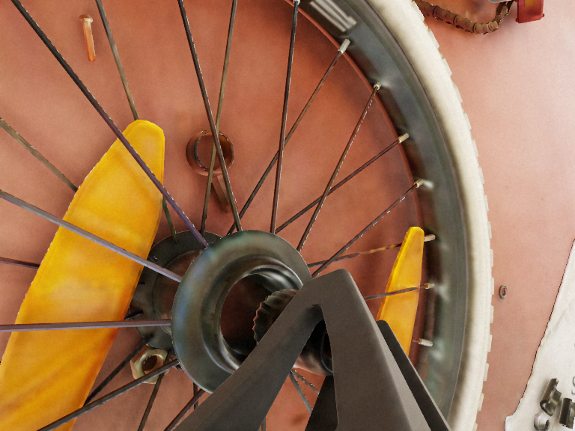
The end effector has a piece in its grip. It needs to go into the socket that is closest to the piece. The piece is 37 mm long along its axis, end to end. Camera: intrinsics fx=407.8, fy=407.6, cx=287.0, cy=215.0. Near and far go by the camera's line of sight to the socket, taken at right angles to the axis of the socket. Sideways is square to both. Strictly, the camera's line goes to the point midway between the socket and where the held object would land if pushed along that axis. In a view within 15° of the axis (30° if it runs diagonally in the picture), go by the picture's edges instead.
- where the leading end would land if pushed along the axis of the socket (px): (274, 321)
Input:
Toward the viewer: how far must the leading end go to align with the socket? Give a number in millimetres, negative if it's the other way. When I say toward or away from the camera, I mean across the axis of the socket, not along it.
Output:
4.0
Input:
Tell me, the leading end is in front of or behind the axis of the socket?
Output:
behind
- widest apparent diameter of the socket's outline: 103 px
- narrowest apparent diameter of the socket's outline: 82 px
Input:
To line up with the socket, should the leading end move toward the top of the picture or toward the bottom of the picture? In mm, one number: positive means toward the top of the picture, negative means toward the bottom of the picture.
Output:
0.3
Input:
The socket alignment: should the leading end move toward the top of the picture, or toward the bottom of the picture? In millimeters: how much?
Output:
0.3 mm up
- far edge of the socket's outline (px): (302, 329)
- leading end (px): (279, 322)
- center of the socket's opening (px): (265, 317)
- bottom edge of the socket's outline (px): (248, 368)
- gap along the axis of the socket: 2.9 mm
